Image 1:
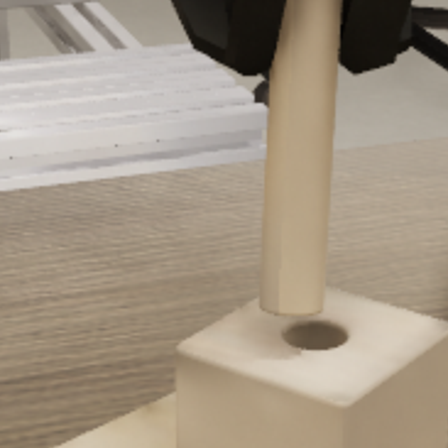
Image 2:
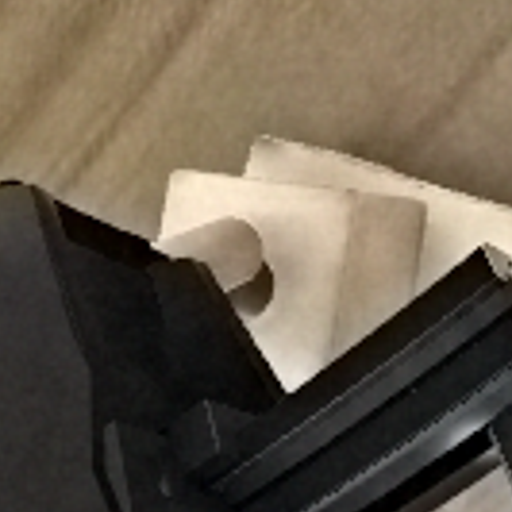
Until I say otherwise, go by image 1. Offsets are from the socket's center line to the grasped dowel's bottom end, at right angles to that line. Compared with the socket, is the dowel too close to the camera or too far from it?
Too close
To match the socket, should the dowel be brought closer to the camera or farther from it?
Farther
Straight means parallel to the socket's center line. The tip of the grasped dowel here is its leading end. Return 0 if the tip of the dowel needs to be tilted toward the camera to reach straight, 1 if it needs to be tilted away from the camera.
1
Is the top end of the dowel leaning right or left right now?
Right
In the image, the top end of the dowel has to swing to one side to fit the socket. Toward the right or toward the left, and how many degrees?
Toward the left, 2°
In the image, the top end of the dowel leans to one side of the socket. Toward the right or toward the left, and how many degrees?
Toward the right, 2°
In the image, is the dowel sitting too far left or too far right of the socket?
Left
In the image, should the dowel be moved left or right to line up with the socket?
Right
